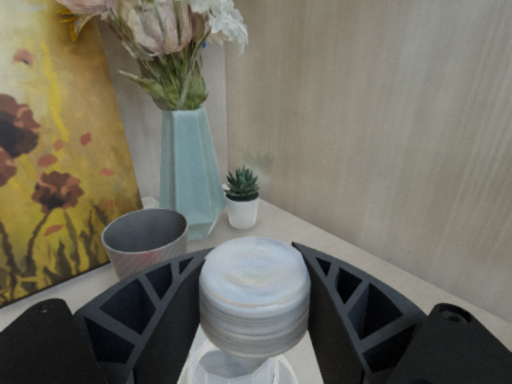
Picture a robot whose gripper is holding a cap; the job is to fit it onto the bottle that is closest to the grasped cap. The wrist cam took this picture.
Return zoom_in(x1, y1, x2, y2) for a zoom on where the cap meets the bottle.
zoom_in(130, 124, 390, 384)
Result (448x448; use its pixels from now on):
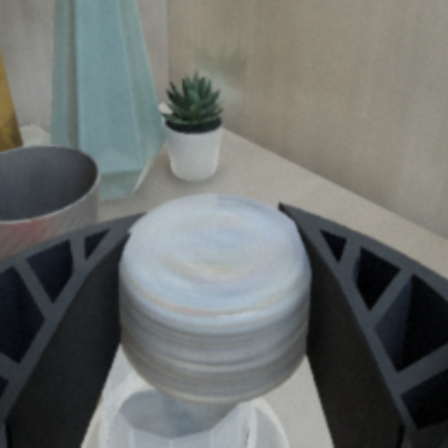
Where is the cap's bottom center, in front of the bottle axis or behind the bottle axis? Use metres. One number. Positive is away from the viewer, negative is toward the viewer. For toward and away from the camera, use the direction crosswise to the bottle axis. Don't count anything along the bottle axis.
-0.001
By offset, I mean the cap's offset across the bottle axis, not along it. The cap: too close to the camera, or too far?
Too close
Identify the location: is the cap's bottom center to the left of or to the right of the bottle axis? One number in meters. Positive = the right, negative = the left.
0.008
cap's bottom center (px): [214, 320]
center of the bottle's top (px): [177, 368]
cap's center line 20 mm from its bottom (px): [215, 246]
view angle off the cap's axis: 44 deg
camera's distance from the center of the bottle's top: 13.3 cm
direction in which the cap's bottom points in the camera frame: [-0.01, 0.91, 0.42]
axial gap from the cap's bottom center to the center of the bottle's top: 0.017 m
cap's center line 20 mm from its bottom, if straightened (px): [216, 247]
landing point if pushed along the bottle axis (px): [214, 371]
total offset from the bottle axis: 0.009 m
